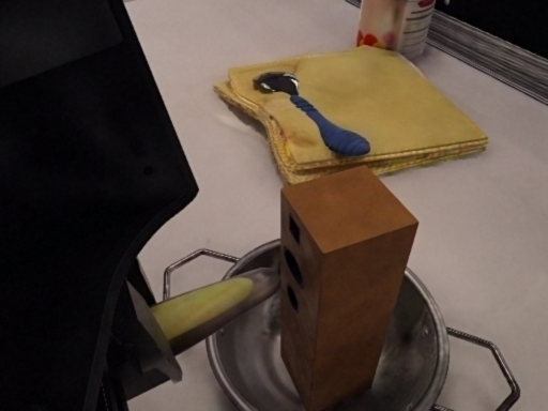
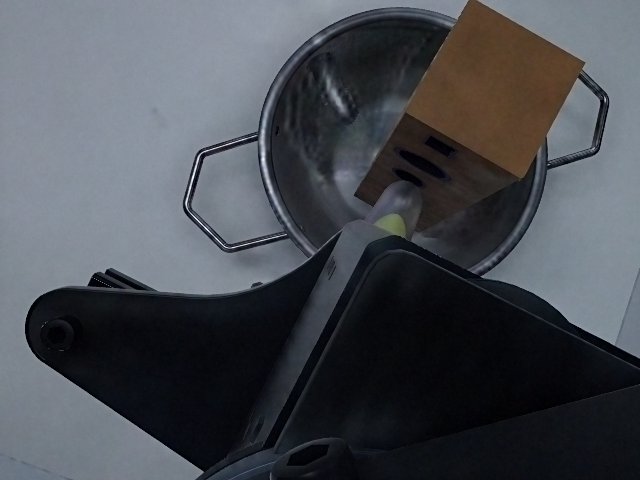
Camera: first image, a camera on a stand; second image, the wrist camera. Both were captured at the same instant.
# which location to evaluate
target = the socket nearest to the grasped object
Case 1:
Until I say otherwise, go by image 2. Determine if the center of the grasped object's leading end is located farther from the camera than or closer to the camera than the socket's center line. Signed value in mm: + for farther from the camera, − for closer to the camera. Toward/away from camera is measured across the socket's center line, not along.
2.1
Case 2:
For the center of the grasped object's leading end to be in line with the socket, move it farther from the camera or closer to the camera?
Closer
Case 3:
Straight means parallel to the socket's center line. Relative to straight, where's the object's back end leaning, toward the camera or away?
It's leaning away from the camera.
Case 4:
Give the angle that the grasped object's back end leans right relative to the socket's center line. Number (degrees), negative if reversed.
1
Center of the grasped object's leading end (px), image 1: (279, 275)
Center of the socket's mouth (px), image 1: (293, 266)
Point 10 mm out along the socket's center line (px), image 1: (265, 276)
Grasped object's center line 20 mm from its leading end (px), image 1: (223, 300)
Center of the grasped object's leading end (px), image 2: (412, 182)
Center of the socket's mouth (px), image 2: (422, 164)
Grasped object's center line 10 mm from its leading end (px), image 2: (393, 216)
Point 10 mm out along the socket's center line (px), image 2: (403, 197)
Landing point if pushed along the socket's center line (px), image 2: (421, 166)
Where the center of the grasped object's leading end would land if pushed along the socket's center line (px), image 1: (293, 270)
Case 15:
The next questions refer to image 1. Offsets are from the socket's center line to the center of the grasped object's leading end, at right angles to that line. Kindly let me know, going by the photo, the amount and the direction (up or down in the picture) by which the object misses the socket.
Down, 1.3 mm
